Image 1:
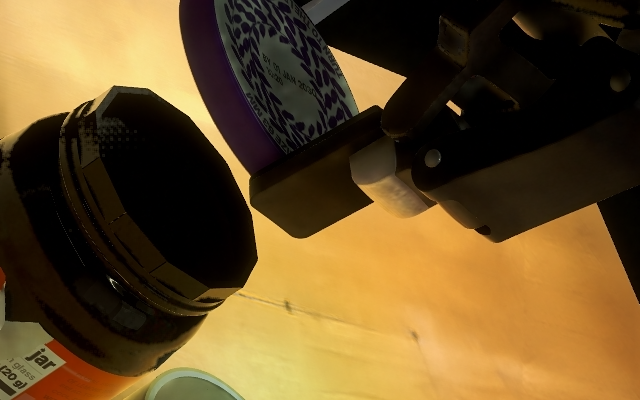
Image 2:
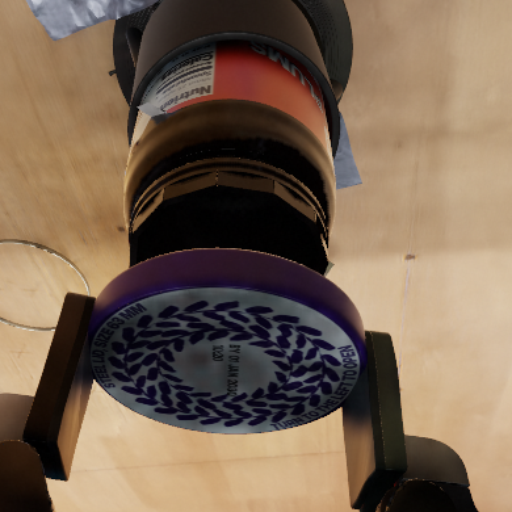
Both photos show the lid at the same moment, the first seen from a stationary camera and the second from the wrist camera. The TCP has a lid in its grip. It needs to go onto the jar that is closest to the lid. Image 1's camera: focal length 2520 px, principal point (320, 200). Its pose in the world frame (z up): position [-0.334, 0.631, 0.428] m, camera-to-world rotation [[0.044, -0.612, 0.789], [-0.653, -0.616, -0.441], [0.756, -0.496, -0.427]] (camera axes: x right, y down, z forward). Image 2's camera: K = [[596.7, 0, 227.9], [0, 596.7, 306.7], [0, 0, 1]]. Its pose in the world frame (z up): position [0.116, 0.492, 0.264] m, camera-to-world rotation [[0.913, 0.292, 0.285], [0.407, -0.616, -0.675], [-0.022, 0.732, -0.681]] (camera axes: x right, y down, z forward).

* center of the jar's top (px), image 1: (178, 185)
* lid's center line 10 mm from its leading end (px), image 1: (293, 77)
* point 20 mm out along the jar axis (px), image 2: (226, 317)
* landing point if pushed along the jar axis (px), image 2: (229, 242)
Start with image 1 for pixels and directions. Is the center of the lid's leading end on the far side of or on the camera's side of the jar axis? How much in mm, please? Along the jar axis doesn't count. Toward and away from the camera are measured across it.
camera's side, 7 mm
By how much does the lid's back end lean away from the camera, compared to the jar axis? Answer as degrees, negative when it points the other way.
3
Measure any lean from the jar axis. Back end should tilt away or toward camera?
toward
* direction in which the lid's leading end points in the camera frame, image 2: [0.06, -0.79, 0.60]
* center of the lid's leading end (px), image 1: (259, 96)
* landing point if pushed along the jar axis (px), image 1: (151, 171)
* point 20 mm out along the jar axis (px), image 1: (237, 144)
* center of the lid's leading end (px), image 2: (226, 338)
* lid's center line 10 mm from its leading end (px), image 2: (224, 373)
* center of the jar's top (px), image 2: (227, 267)
